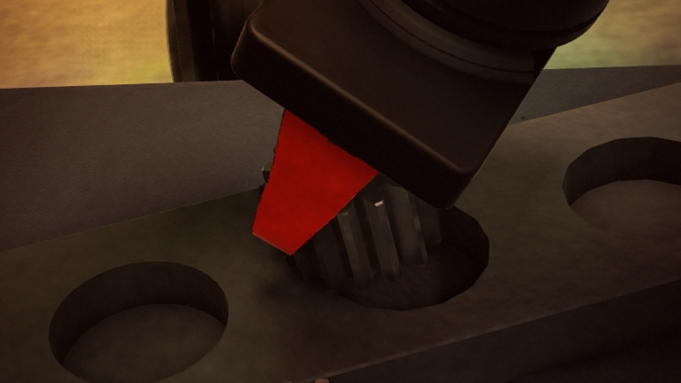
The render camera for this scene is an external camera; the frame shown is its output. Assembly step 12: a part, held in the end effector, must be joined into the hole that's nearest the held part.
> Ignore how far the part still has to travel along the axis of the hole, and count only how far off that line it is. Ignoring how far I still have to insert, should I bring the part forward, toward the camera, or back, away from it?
I should bring it forward.
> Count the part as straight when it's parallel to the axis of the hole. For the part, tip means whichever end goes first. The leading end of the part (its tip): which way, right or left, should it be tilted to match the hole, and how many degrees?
Left, 7°
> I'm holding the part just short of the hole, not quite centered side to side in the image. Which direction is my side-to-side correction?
Rightward.
